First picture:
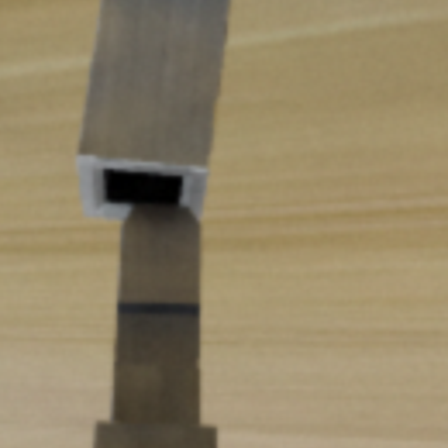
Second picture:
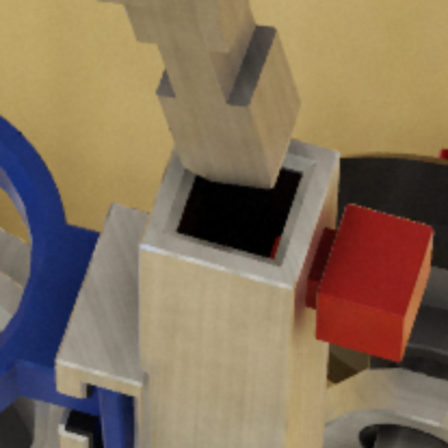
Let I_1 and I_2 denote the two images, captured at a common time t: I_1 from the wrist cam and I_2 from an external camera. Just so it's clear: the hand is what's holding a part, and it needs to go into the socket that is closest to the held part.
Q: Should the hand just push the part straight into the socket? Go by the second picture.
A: Not yet. Tilt the part's back end 13.0° to the right and 9.4° toward the viewer, pivoting on its leading end. Shift the part 0.09 cm to the left and 0.25 cm toward the viewer. Then slide it straight in.
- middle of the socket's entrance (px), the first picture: (141, 195)
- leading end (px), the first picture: (160, 221)
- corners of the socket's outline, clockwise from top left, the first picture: (97, 169), (186, 179), (181, 219), (100, 210)
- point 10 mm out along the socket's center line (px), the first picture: (129, 273)
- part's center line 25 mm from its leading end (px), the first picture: (154, 405)
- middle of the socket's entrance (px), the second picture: (239, 197)
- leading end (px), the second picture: (251, 158)
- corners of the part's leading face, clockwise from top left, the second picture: (226, 122), (299, 132), (276, 195), (202, 185)
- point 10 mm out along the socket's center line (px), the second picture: (241, 148)
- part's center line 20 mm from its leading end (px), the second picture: (204, 27)
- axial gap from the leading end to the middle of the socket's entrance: 0.29 cm
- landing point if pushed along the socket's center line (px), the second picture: (250, 173)
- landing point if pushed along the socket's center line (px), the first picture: (163, 198)
